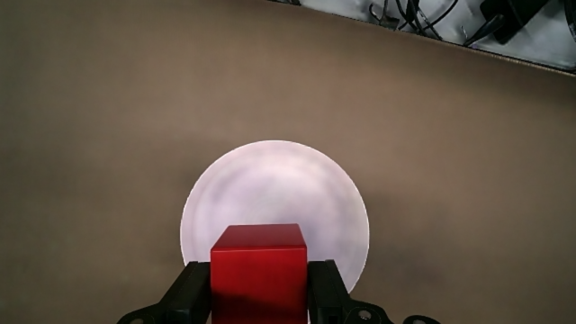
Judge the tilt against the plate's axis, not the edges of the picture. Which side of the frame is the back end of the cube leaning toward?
Right

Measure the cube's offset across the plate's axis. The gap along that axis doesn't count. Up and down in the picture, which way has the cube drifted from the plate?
Up

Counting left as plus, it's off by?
2.5 mm

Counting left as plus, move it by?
-2.5 mm
